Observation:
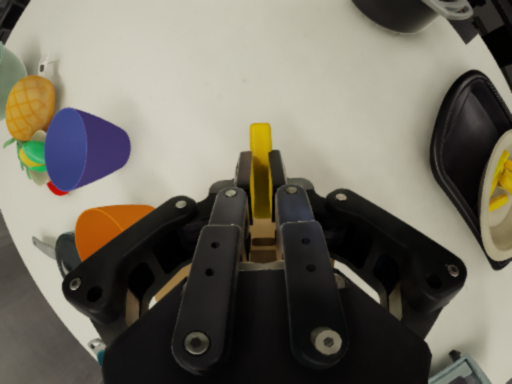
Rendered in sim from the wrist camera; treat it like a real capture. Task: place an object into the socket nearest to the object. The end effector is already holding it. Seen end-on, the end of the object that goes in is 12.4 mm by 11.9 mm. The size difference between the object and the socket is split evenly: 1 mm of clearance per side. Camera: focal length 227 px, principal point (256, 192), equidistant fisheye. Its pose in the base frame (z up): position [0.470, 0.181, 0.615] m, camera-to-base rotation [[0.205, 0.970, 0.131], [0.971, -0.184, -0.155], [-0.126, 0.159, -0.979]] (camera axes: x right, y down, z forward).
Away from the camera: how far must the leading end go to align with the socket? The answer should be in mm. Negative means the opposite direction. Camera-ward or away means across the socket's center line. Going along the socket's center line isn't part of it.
0
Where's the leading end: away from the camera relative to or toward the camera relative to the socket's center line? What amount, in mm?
0 mm
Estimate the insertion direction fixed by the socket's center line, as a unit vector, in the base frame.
[0.98, -0.18, 0.00]
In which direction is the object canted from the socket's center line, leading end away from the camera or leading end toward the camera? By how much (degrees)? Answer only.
away, 1°
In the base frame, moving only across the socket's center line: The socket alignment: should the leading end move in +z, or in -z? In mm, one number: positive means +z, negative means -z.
0
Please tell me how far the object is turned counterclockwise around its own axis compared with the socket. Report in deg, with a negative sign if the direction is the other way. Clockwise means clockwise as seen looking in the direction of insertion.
-6
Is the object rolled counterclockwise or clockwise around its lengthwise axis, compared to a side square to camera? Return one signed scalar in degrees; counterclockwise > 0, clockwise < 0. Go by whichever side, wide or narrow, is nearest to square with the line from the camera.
-5
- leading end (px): (263, 217)
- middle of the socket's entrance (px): (263, 241)
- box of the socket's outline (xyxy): [251, 237, 276, 246]
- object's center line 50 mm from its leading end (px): (260, 129)
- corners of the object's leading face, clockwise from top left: (255, 214), (273, 214), (272, 219), (253, 220)
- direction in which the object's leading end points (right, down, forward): [0.04, 0.98, 0.18]
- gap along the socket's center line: 15 mm
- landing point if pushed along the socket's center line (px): (263, 241)
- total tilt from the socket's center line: 2°
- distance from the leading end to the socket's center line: 0 mm
